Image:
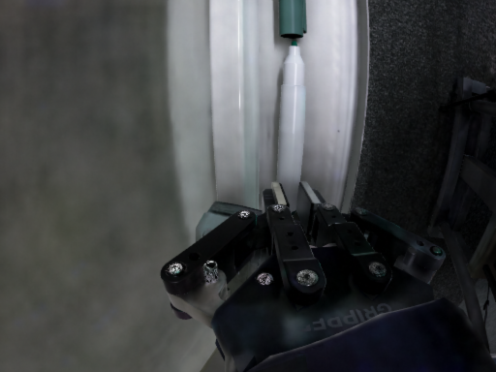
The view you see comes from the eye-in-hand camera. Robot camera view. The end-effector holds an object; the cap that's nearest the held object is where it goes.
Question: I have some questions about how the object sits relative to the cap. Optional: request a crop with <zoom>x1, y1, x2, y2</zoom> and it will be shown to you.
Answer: <zoom>240, 10, 340, 110</zoom>
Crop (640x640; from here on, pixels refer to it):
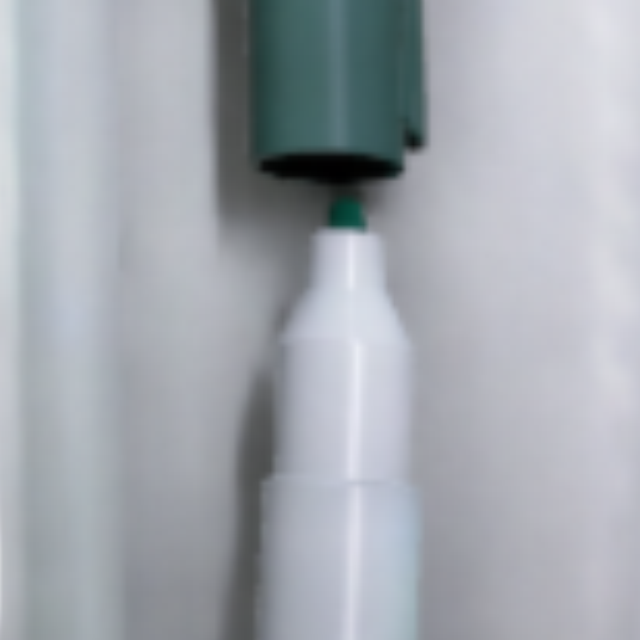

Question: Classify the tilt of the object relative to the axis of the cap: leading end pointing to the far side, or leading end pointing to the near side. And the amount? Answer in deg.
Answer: 0 degrees

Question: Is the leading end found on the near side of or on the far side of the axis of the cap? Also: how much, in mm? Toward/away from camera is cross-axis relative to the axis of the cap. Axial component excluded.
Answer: Unclear from this view: probably between 12.0 mm to the near side and 1.0 mm to the far side. I'd look again from closer, or from another side.
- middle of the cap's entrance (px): (327, 167)
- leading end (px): (346, 199)
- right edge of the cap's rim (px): (397, 170)
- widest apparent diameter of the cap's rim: 139 px
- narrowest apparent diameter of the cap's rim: 30 px
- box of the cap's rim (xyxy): [257, 152, 396, 182]
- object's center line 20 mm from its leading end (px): (344, 387)
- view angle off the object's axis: 77 degrees
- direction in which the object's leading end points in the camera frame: [0.00, -0.91, -0.41]
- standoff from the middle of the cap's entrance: 3.6 mm
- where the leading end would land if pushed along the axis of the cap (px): (346, 166)
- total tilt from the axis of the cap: 1 degree
